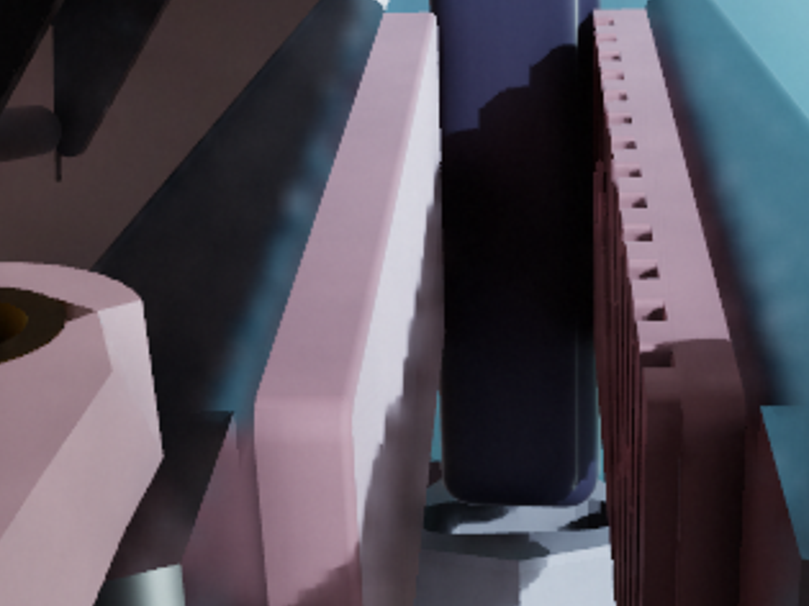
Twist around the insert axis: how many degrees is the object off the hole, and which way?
8°, clockwise
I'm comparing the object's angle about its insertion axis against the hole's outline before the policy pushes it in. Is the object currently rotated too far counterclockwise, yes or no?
No.
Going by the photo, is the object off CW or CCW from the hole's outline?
It's off 8° CW.
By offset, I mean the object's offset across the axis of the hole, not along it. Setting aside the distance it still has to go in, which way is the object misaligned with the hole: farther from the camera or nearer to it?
Nearer
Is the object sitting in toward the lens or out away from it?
in
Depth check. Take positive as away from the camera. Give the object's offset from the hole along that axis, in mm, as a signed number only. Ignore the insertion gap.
-2.3
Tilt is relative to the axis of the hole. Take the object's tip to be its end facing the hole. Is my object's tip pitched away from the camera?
Yes.
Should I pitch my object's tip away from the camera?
No.
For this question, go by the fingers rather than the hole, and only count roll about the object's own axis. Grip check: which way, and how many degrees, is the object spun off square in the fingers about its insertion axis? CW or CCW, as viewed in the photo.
CW 7°
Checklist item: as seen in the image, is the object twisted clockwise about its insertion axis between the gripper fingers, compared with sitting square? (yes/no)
Yes
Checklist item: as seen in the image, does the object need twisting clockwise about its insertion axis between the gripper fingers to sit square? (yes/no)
No
